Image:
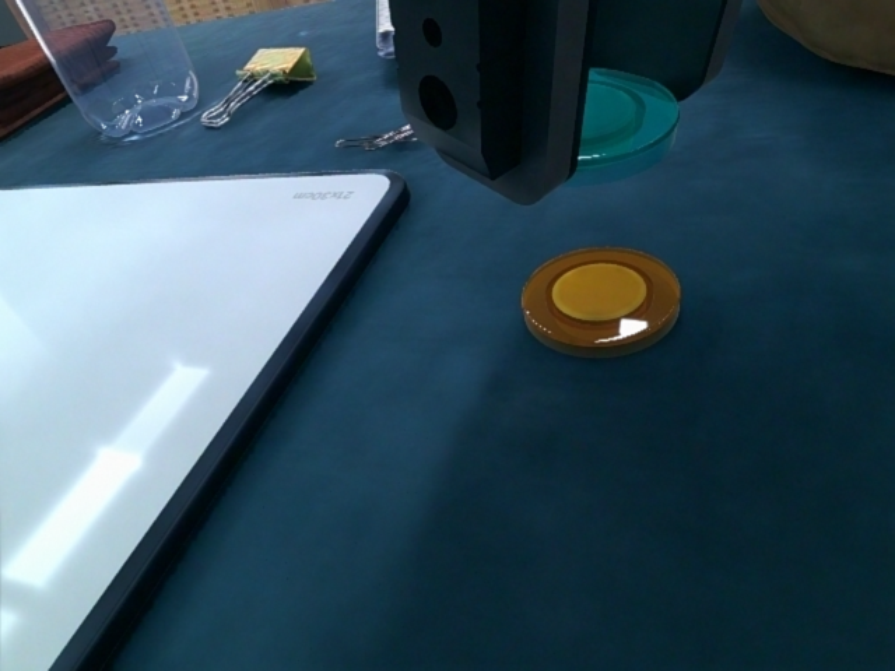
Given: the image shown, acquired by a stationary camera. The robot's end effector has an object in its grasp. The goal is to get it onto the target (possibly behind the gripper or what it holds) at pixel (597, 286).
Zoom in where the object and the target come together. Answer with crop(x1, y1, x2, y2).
crop(290, 0, 770, 480)
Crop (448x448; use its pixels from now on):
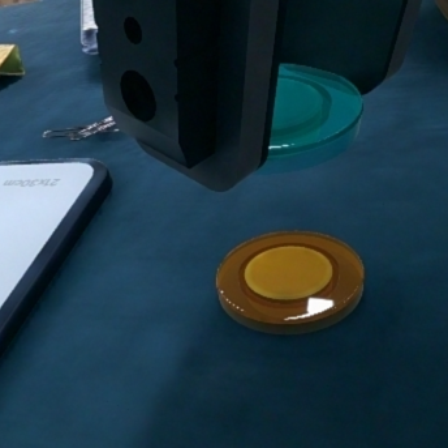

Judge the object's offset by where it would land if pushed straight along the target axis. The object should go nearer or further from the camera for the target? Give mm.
Further, 4 mm.

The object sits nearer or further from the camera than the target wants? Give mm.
Nearer, 4 mm.

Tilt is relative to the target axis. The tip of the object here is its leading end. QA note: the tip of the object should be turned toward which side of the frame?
Right

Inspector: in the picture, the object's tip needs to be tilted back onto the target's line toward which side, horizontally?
Right

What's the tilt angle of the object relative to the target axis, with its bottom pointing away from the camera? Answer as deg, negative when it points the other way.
4

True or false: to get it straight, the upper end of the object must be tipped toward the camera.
False
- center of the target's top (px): (286, 267)
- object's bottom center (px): (264, 132)
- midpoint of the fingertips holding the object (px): (272, 73)
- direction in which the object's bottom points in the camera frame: [0.12, 0.69, 0.71]
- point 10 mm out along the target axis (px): (285, 227)
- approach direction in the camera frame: [0.20, 0.74, 0.64]
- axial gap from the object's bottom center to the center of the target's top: 32 mm
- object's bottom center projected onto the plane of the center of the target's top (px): (274, 279)
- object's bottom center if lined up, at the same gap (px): (280, 121)
